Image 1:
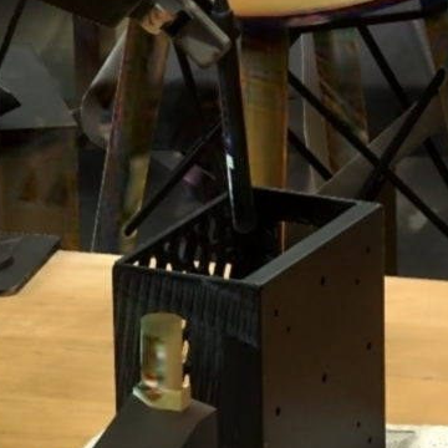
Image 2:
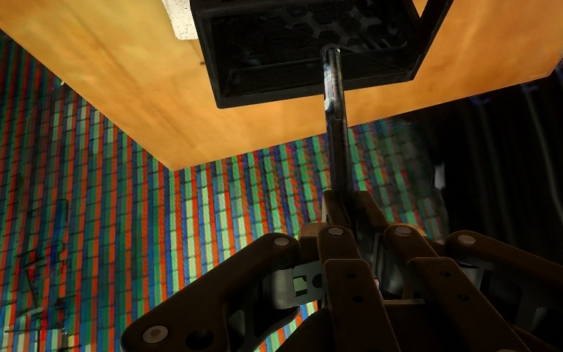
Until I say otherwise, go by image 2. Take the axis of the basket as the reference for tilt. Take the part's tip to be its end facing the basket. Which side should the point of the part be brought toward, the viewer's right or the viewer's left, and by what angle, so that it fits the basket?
The viewer's left, 9°

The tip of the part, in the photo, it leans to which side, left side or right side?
right

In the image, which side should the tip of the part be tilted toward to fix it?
Left

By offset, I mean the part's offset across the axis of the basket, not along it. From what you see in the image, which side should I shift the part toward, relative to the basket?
The left

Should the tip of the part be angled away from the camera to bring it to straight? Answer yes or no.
no

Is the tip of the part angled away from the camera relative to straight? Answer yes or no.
yes

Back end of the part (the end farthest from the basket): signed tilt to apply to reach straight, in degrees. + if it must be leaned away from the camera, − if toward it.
3°
